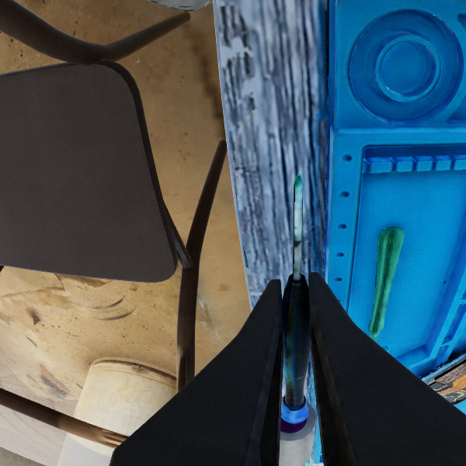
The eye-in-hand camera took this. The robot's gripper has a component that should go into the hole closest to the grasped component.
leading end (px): (294, 412)
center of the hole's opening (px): (289, 417)
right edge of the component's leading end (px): (308, 412)
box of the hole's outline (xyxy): [274, 405, 304, 431]
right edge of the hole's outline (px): (304, 417)
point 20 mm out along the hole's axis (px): (289, 401)
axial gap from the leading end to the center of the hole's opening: 7.6 mm
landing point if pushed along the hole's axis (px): (294, 418)
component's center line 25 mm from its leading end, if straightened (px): (294, 389)
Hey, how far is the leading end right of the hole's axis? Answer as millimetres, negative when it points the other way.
2.1
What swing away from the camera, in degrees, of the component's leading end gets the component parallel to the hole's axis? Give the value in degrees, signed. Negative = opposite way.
5
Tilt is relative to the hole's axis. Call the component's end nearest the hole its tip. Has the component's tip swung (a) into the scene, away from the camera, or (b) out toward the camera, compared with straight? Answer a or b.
b
